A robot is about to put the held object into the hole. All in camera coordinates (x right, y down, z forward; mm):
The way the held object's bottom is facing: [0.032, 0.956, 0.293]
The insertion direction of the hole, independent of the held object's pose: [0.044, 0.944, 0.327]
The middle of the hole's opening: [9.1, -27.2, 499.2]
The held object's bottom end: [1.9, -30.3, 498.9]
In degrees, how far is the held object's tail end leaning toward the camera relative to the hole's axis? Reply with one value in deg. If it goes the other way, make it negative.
-2
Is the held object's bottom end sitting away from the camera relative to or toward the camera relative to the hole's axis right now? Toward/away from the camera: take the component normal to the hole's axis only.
away
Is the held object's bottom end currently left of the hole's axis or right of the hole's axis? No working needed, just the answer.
left
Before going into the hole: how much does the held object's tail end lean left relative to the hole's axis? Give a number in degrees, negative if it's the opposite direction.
-1
